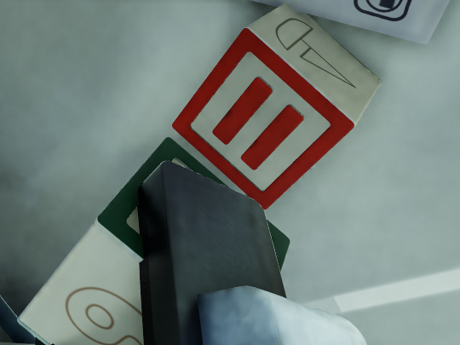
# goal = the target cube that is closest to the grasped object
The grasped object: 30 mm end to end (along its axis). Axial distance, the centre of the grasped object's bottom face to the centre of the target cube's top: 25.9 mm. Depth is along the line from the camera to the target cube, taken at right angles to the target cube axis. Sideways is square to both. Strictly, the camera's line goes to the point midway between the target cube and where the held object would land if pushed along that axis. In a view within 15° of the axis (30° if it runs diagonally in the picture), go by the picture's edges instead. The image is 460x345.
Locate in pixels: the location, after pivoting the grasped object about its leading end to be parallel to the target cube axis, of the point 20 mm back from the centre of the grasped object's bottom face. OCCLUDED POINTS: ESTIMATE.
(135, 291)

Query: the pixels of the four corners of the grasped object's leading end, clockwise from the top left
(168, 135), (291, 239), (197, 317), (91, 230)

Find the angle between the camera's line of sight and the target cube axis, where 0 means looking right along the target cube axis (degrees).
27

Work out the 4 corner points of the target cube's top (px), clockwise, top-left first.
(244, 24), (357, 125), (264, 212), (169, 126)

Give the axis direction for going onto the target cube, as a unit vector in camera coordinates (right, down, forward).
[0.46, -0.50, 0.74]

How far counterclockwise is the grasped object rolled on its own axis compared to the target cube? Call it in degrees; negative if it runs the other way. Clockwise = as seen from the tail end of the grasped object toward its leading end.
-1

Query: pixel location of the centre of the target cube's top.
(255, 126)

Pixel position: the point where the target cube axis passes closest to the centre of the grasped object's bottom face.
(208, 175)

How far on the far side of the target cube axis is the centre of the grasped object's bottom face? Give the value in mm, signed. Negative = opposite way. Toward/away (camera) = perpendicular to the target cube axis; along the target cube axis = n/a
14

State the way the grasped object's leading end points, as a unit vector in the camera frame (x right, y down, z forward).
[0.36, -0.53, 0.77]

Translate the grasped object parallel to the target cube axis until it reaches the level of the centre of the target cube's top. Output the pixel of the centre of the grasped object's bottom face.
(230, 180)

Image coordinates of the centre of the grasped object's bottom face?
(184, 235)

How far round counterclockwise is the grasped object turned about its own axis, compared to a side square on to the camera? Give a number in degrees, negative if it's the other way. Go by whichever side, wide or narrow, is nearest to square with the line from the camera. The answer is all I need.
-11

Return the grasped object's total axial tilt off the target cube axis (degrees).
6
